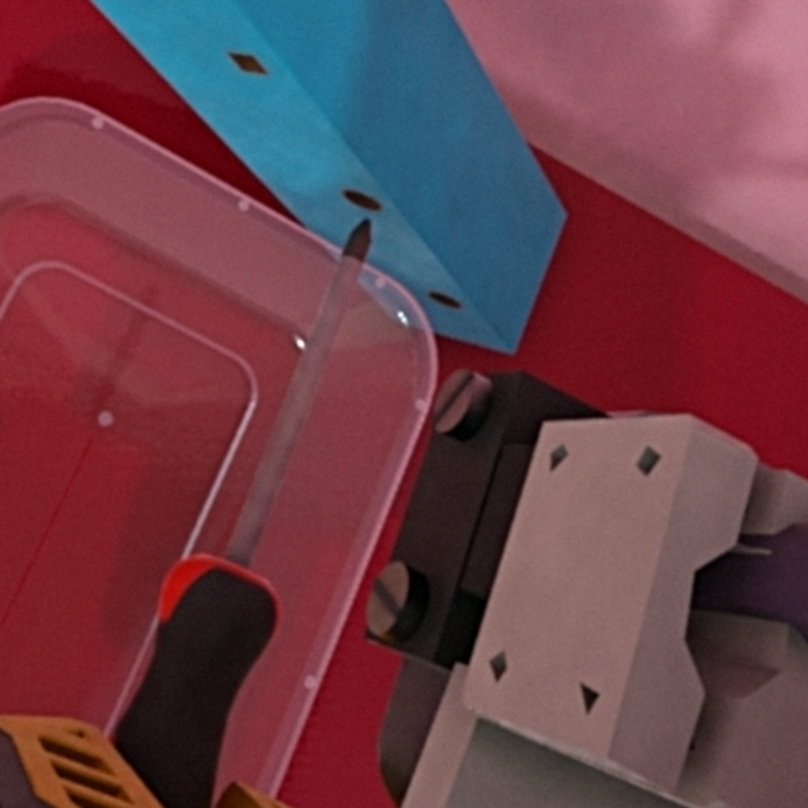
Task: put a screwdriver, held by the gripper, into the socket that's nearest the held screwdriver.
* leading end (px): (367, 219)
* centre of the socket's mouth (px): (361, 200)
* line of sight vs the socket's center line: 71°
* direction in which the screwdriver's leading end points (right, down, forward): [0.37, -0.85, 0.37]
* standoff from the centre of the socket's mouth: 5.8 mm
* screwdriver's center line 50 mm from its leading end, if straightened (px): (261, 462)
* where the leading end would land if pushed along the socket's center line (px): (379, 193)
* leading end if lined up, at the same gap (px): (350, 225)
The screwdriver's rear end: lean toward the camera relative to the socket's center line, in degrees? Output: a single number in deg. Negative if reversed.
3
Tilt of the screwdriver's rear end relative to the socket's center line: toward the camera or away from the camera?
toward
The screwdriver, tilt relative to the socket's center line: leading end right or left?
left
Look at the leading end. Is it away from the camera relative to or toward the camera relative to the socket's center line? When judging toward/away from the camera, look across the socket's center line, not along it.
toward
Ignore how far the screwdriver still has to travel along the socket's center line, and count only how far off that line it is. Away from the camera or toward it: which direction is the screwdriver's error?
Toward the camera.
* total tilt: 4°
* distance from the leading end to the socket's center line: 8.3 mm
